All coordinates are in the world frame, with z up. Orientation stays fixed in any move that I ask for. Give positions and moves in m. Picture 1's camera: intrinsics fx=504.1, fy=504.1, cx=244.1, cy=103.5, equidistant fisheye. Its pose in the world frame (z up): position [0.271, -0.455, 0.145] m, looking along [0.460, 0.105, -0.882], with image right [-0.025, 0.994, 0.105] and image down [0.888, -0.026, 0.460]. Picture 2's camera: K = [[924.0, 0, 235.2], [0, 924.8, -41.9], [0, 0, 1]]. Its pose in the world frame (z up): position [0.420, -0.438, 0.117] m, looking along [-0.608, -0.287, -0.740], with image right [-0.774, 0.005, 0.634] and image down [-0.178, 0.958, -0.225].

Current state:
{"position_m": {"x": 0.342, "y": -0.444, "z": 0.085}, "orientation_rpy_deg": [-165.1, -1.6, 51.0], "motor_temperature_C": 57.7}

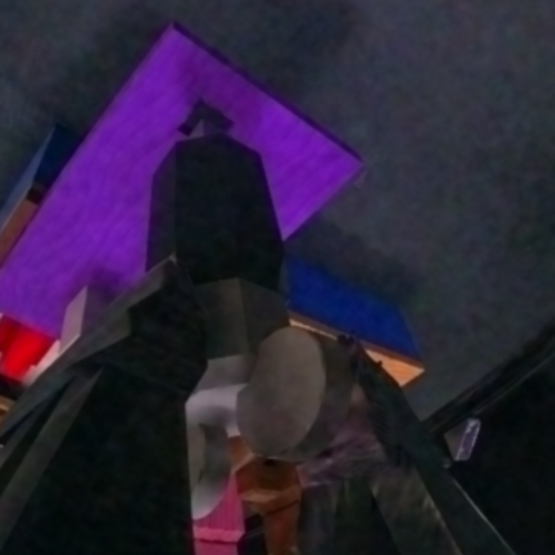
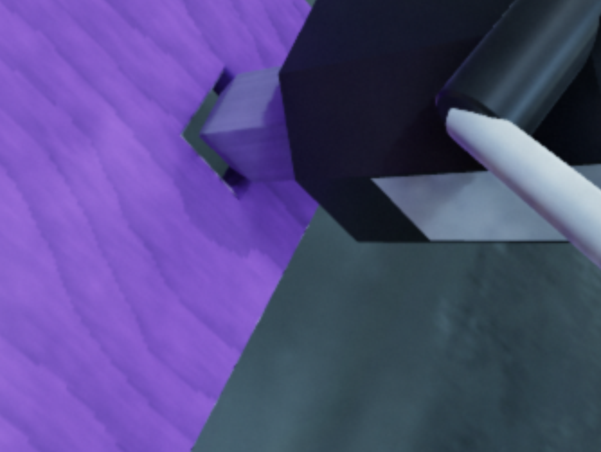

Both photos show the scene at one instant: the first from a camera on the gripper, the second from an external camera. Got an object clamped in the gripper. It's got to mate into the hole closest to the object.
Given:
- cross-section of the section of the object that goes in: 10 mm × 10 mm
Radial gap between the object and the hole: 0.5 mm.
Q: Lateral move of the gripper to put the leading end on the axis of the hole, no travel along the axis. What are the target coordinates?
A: {"x": 0.340, "y": -0.444, "z": 0.085}
